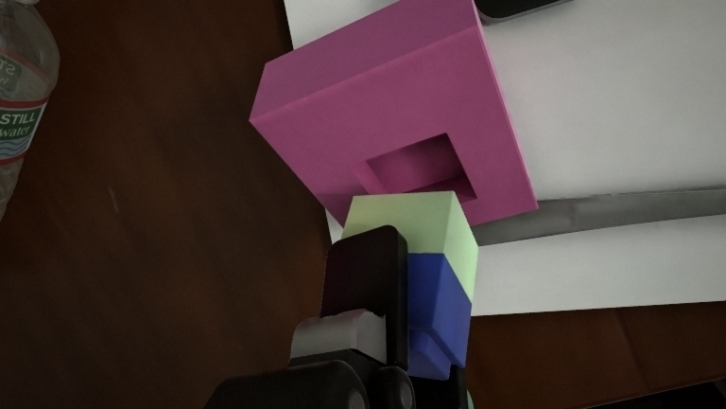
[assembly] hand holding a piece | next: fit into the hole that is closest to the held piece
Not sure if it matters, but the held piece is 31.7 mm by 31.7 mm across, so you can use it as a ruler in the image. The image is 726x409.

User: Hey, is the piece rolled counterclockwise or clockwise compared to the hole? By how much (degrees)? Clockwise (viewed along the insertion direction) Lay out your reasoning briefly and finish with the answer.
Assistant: Across its leading end, its midline runs from [372, 222] to [467, 221]
Matched to the hole, that would run from [373, 224] to [466, 219]
So it's rolled about 4° clockwise
Final answer: clockwise, 4 degrees

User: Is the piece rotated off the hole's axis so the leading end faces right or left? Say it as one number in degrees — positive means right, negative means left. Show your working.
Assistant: Leading end at [417, 222]
10 mm back along its center line: [412, 249]
If it were straight, that would be at [419, 248]
The difference has a component of 7.2 px left
At about 3.32 px/mm, that's 7.2 / 3.32 = 2.2 mm
Its tail end leans asin(2.2 / 10) = 13° that way, so its leading end points right
Final answer: 13

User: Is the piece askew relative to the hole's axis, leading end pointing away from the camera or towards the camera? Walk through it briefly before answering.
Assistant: Leading end at [417, 222]
10 mm back along its center line: [412, 249]
If it were straight, that would be at [419, 248]
The difference has a component of 2.1 px away from the camera
At about 1.88 px/mm, that's 2.1 / 1.88 = 1.1 mm
Its tail end leans asin(1.1 / 10) = 6° that way, so its leading end points towards the camera
Final answer: towards

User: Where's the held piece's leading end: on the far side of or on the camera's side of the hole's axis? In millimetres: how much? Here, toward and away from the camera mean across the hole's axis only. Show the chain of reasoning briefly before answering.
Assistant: Leading end at [417, 222], hole at [415, 182]
Gap along the axis ≈ 14.1 mm
Pushed straight in, it lands at [415, 188]
Its miss has a component of 6.1 px away from the camera
Scale that way ≈ 2.02 px/mm
Offset = 6.1 / 2.02 = 3.0 mm
Final answer: far side, 3.0 mm

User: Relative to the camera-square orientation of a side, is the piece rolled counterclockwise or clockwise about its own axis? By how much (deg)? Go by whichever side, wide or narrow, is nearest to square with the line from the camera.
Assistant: counterclockwise, 24 degrees

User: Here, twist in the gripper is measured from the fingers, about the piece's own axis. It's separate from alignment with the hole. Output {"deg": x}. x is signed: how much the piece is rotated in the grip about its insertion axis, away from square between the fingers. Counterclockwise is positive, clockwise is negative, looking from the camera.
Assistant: {"deg": -7}

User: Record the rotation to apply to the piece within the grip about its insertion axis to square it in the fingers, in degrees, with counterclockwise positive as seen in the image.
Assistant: +7°

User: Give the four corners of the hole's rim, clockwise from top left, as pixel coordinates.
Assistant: [348, 165], [446, 132], [477, 198], [390, 223]

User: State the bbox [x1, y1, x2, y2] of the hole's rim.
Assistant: [348, 132, 477, 223]

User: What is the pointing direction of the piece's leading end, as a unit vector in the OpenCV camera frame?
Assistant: [0.23, -0.83, 0.51]
